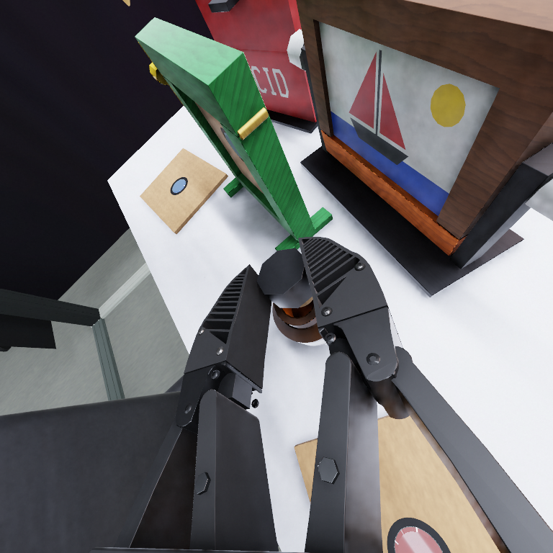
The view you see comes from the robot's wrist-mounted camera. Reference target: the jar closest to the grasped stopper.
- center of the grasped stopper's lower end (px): [301, 293]
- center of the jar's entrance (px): [297, 299]
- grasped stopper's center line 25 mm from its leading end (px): [283, 274]
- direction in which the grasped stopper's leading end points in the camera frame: [0.50, 0.50, 0.70]
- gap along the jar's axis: 4.1 mm
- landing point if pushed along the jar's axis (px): [303, 295]
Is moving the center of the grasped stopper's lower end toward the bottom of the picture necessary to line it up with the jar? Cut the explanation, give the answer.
yes
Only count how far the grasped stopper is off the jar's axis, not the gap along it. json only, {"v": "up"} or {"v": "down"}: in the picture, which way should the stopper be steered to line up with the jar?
{"v": "down"}
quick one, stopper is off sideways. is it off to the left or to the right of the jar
to the right
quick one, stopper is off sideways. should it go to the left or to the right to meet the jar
to the left
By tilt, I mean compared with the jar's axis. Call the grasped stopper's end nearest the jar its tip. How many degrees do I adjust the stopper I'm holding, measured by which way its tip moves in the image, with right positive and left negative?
-10°
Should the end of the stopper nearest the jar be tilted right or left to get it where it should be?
left
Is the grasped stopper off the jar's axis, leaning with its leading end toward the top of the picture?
no
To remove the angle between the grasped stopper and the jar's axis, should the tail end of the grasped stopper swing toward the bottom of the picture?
yes
